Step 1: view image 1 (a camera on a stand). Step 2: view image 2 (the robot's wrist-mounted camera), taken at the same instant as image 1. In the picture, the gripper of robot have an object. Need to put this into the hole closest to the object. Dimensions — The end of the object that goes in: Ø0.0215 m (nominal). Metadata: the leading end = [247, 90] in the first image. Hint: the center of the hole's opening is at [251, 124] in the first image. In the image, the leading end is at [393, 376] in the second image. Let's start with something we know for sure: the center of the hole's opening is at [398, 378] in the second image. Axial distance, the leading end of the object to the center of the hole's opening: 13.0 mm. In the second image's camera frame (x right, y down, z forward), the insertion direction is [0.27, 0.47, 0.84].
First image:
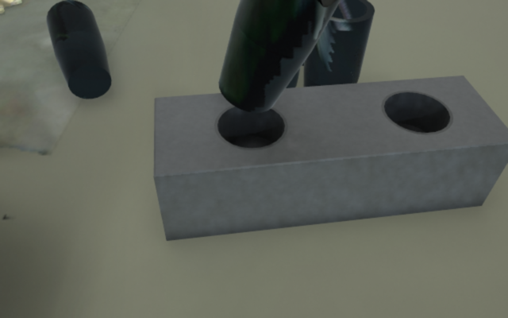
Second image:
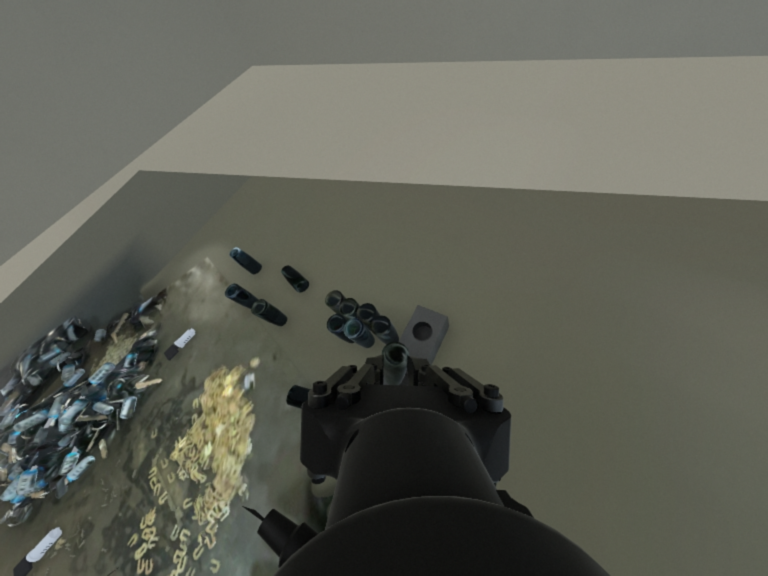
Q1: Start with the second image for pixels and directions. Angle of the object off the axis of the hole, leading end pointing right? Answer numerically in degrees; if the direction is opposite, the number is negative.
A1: -16
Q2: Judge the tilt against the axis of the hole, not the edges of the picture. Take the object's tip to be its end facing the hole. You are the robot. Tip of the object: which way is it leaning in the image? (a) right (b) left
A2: b
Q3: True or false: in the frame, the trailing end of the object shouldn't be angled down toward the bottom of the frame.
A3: False
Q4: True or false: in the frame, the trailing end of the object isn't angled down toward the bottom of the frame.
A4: True
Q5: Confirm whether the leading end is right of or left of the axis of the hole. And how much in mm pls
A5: 1.9 mm left
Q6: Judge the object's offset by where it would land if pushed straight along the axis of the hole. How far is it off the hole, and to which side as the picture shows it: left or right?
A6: 1.9 mm to the left
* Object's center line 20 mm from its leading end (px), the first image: [270, 39]
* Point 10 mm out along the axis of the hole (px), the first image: [251, 100]
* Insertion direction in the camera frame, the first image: [-0.02, 0.71, 0.70]
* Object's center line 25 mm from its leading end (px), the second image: [394, 366]
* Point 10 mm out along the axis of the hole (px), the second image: [396, 377]
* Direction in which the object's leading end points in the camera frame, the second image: [0.00, 0.65, 0.76]
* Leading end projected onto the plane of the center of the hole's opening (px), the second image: [396, 379]
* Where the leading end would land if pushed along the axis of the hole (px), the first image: [247, 122]
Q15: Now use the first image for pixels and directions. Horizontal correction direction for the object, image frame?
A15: right
